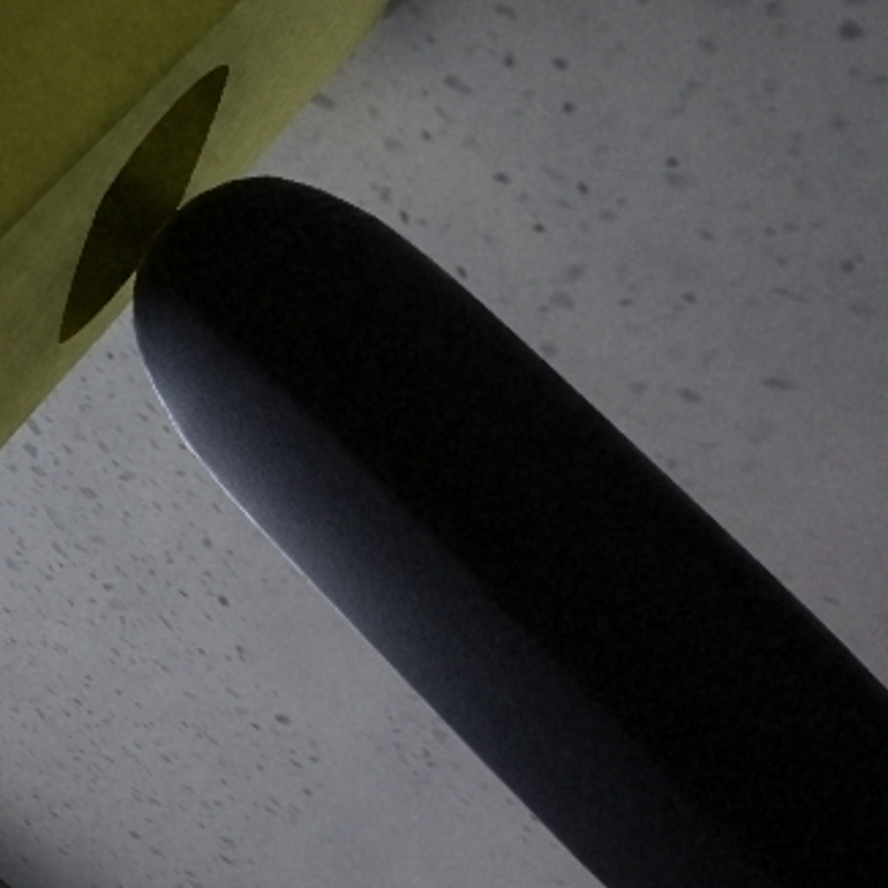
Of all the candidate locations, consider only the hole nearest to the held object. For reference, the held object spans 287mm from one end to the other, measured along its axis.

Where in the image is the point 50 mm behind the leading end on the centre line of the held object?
[586, 636]

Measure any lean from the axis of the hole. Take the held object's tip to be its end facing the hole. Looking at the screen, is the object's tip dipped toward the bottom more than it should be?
No

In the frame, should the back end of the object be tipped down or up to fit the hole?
up

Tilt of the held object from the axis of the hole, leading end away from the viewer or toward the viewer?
away

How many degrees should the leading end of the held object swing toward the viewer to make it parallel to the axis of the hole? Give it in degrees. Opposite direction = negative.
12

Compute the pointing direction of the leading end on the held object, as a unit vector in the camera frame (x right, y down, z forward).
[-0.68, -0.66, 0.33]

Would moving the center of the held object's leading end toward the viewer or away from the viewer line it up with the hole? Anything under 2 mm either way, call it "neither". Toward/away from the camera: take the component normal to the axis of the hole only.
neither

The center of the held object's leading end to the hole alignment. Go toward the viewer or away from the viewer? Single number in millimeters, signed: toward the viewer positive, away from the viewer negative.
0.7

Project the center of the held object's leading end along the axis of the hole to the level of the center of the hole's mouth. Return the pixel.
[144, 208]

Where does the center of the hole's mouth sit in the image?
[142, 208]

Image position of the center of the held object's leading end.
[171, 227]
